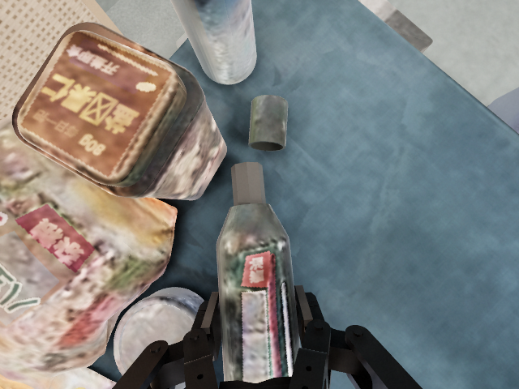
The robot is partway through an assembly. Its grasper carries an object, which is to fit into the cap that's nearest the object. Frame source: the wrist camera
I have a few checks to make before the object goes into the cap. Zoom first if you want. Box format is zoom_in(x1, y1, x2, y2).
zoom_in(170, 120, 350, 300)
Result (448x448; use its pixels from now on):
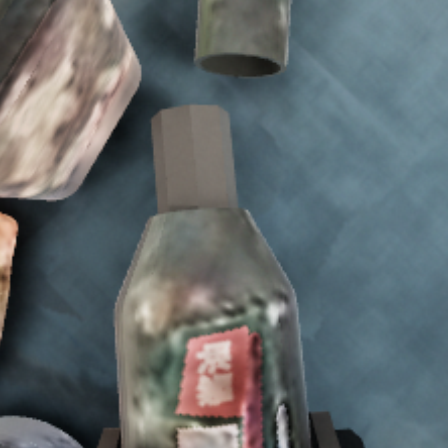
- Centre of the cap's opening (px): (240, 66)
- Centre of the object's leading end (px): (189, 115)
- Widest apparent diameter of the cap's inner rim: 80 px
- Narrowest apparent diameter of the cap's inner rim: 21 px
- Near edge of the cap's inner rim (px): (242, 55)
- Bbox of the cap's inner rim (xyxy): [200, 54, 280, 76]
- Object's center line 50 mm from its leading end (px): (204, 290)
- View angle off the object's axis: 74.3°
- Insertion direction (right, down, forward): [0.07, -0.99, 0.08]
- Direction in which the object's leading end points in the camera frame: [-0.09, -0.98, 0.16]
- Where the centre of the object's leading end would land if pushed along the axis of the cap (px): (193, 59)
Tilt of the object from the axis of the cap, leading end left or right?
Left
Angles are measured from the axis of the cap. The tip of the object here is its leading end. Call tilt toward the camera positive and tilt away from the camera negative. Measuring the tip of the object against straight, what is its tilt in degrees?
-5.2°
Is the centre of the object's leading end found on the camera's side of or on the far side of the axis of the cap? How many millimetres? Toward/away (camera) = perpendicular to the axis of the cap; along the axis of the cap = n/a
Unclear from this view: somewhere between 5 mm to the camera's side and 5 mm to the far side. A closer look or another angle would help.
